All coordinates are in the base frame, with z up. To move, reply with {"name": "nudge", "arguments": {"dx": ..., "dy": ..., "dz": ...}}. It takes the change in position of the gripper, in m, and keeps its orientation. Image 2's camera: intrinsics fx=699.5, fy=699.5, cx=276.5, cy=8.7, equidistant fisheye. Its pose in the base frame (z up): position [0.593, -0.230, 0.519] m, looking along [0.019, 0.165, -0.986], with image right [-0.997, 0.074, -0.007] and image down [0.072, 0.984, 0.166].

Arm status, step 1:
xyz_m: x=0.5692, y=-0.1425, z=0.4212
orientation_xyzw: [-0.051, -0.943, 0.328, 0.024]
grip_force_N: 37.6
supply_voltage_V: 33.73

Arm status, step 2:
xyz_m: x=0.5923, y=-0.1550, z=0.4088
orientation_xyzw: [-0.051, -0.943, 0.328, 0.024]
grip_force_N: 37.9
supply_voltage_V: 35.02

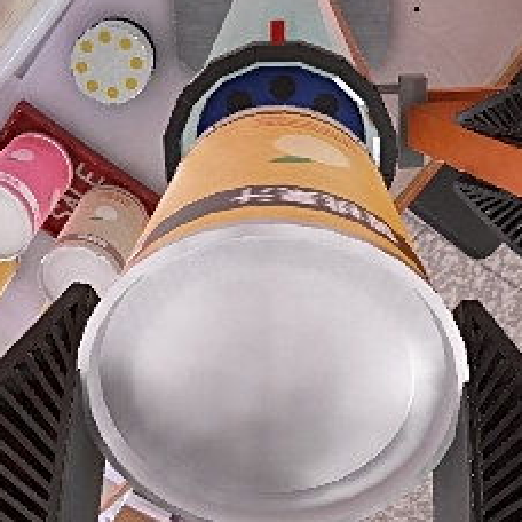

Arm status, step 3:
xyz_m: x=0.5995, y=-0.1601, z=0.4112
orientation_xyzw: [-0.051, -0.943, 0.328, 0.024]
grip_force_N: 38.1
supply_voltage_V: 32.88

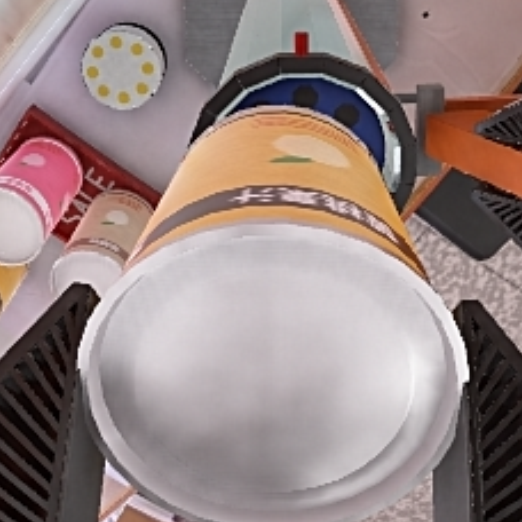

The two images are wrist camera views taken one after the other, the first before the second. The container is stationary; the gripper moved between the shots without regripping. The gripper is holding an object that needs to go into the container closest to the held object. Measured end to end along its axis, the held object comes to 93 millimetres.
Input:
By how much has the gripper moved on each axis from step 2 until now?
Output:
x=0.0072, y=-0.0051, z=0.0024

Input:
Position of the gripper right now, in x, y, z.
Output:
x=0.5995, y=-0.1601, z=0.4112

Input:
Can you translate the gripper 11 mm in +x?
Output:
{"name": "nudge", "arguments": {"dx": 0.0110, "dy": 0.0000, "dz": 0.0000}}
